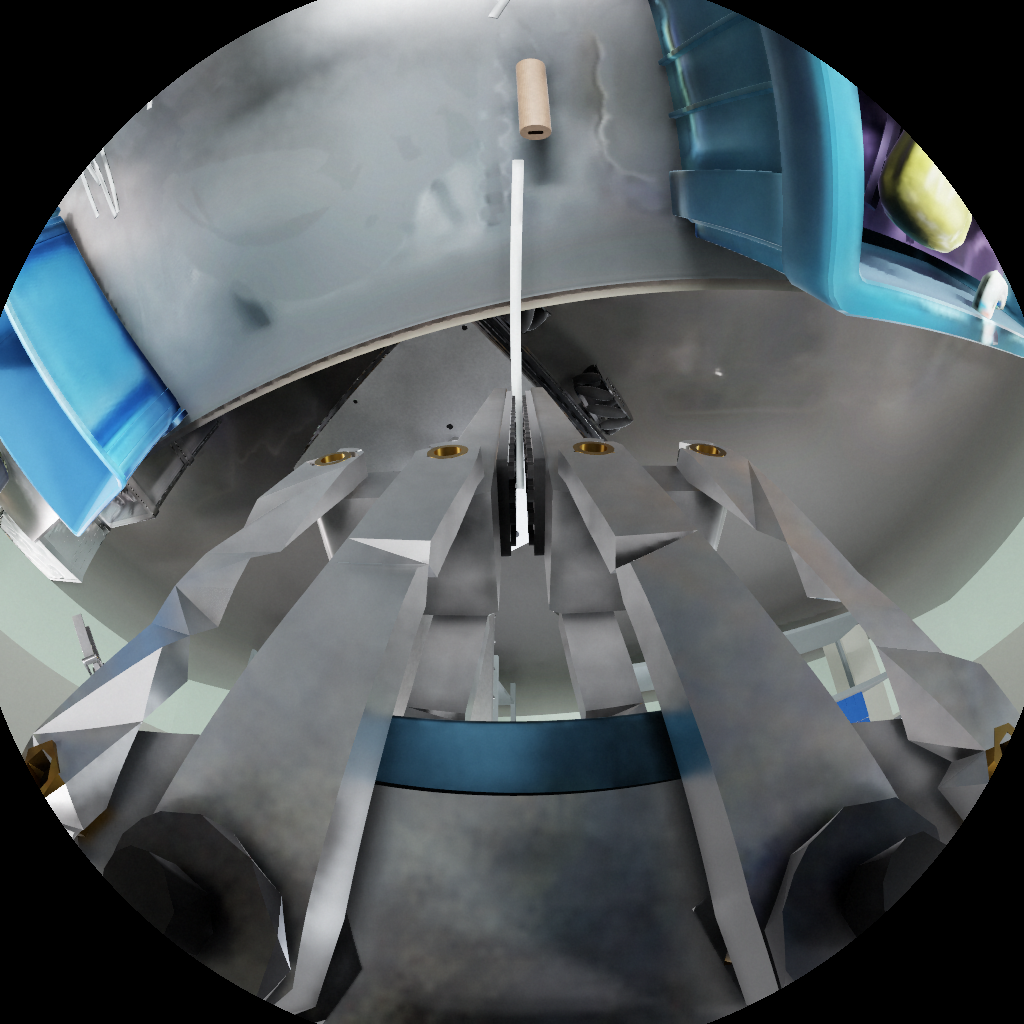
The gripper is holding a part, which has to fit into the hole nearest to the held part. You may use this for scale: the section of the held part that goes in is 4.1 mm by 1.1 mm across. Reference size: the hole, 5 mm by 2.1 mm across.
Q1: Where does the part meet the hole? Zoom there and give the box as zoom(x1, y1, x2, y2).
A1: zoom(420, 60, 600, 240)
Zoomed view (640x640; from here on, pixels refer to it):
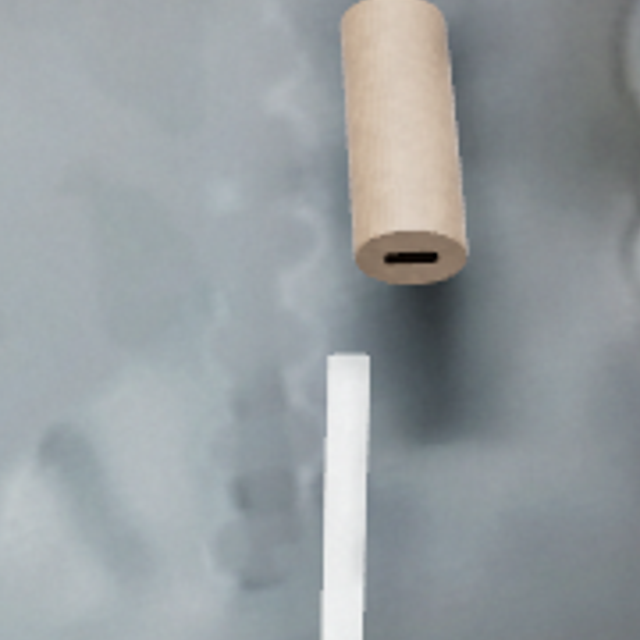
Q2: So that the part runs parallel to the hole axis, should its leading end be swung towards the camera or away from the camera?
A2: Away
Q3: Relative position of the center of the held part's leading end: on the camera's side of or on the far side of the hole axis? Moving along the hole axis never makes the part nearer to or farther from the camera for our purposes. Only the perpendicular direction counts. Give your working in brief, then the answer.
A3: Leading end at (349, 355), hole at (411, 258)
Gap along the axis ≈ 15.0 mm
Pushed straight in, it lands at (343, 233)
Its miss has a component of 27.1 px towards the camera
Scale that way ≈ 5.61 px/mm
Offset = 27.1 / 5.61 = 4.8 mm
So: Camera's side
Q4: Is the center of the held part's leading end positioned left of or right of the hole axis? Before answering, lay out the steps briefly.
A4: Leading end at (349, 355), hole at (411, 258)
Gap along the axis ≈ 15.0 mm
Pushed straight in, it lands at (343, 233)
Its miss has a component of 66.4 px left
Scale that way ≈ 11.31 px/mm
Offset = 66.4 / 11.31 = 5.9 mm
So: Left
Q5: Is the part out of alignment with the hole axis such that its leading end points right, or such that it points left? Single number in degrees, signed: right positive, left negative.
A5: 2
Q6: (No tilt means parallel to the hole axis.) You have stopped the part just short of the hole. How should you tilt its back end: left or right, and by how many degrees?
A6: Right, 2°
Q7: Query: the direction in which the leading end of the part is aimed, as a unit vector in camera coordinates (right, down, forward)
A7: [-0.01, -0.79, -0.61]
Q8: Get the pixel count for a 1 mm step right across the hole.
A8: 11.1
